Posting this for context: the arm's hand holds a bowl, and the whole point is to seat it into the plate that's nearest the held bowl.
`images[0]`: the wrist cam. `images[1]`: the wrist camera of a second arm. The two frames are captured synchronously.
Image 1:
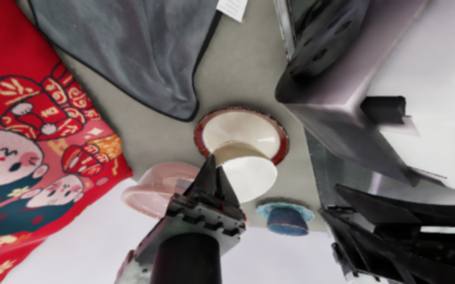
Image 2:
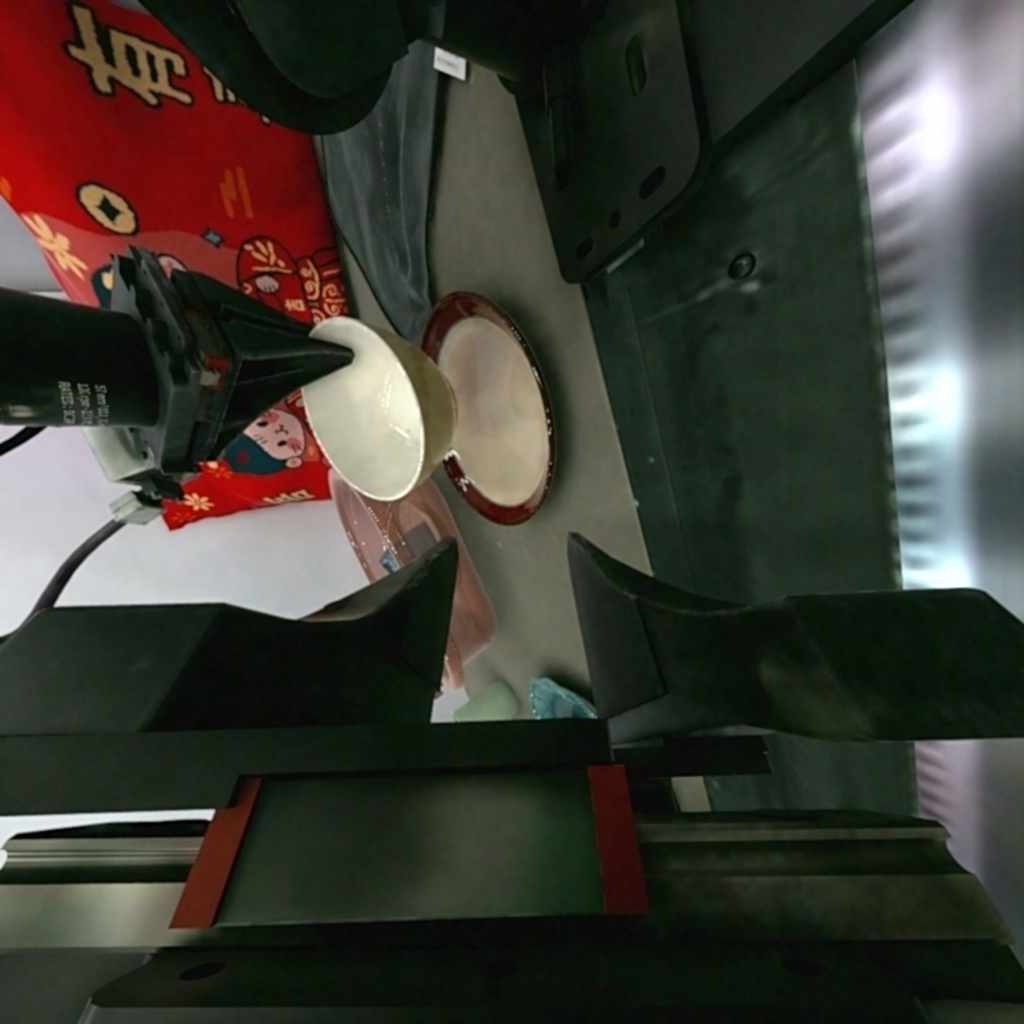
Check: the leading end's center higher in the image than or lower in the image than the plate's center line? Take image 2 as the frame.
higher
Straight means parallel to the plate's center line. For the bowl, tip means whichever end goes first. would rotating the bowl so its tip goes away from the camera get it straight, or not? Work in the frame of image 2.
no
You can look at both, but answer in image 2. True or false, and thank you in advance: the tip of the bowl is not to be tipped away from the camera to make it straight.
True
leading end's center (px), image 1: (231, 154)
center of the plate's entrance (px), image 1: (238, 148)
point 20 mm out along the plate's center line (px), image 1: (237, 155)
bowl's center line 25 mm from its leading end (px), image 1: (234, 164)
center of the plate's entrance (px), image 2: (472, 425)
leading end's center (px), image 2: (424, 406)
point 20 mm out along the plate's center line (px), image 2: (453, 430)
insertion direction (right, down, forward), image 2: [0.77, -0.37, 0.52]
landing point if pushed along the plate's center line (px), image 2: (463, 397)
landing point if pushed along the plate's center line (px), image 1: (234, 140)
